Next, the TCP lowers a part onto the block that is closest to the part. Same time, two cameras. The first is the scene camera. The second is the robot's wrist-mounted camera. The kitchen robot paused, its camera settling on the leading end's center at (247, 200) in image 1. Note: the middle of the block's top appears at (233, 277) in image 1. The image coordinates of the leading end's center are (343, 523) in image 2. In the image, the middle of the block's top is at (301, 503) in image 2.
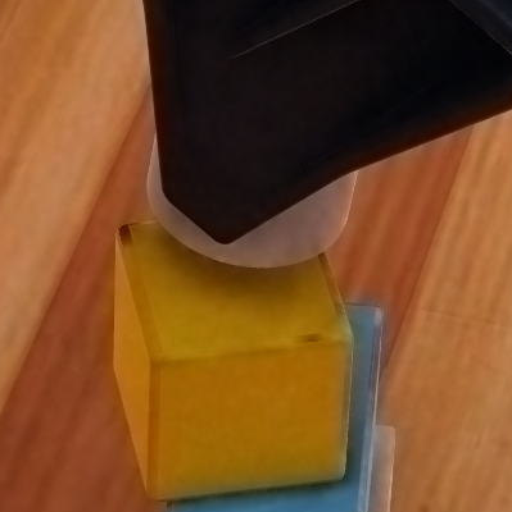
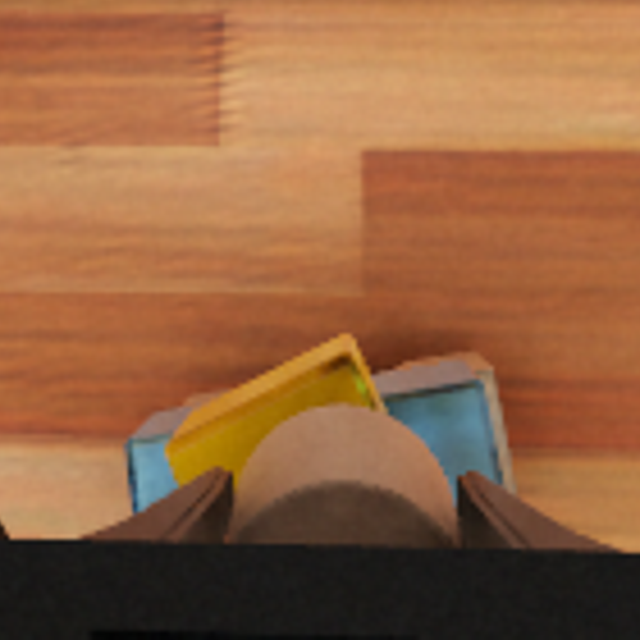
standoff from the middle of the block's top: 9.7 mm
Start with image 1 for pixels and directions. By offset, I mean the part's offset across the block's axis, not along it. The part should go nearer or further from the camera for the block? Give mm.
Nearer, 5.7 mm.
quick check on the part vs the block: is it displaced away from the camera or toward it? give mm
away from the camera, 5.7 mm
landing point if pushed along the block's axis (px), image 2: (343, 505)
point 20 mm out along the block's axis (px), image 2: (295, 542)
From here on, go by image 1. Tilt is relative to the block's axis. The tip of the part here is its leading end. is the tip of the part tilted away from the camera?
yes
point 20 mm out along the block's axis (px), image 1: (238, 171)
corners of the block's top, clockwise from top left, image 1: (114, 220), (312, 199), (355, 335), (152, 358)
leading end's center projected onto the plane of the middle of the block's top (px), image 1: (244, 251)
